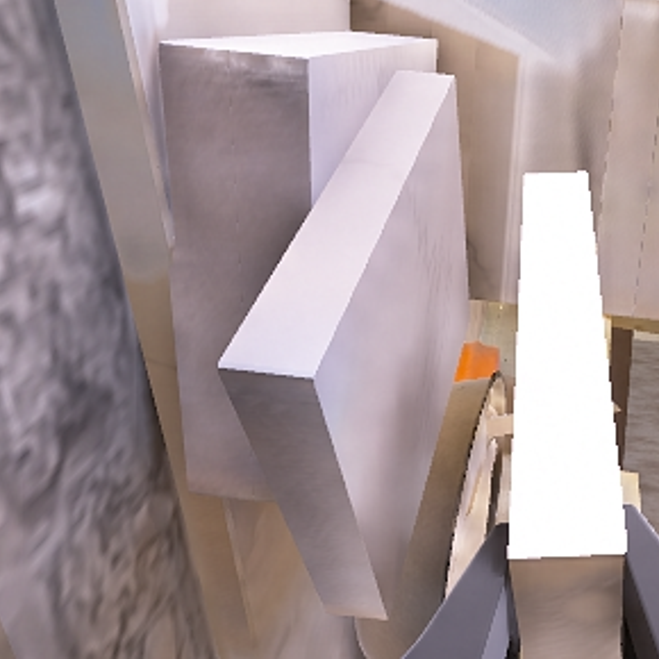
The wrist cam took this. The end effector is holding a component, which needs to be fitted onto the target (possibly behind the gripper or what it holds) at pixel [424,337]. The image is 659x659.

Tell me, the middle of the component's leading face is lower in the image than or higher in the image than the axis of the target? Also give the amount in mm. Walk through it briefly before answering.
Leading end at (534, 464), target at (424, 337)
Gap along the axis ≈ 31.6 mm
Pushed straight on, it lands at (396, 447)
Its miss has a component of 112.2 px down in the image
Scale that way ≈ 4.34 px/mm
Offset = 112.2 / 4.34 = 25.9 mm
So: lower, 25.9 mm
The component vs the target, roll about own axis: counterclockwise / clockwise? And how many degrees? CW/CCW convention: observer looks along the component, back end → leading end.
clockwise, 6°
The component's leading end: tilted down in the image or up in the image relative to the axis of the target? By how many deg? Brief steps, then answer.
Leading end at (534, 464)
10 mm back along its center line: (579, 462)
If it were straight, that would be at (579, 469)
The difference has a component of 7.2 px up in the image
At about 4.71 px/mm, that's 7.2 / 4.71 = 1.5 mm
Its back end leans asin(1.5 / 10) = 9° that way, so its leading end points down in the image
So: down, 9°
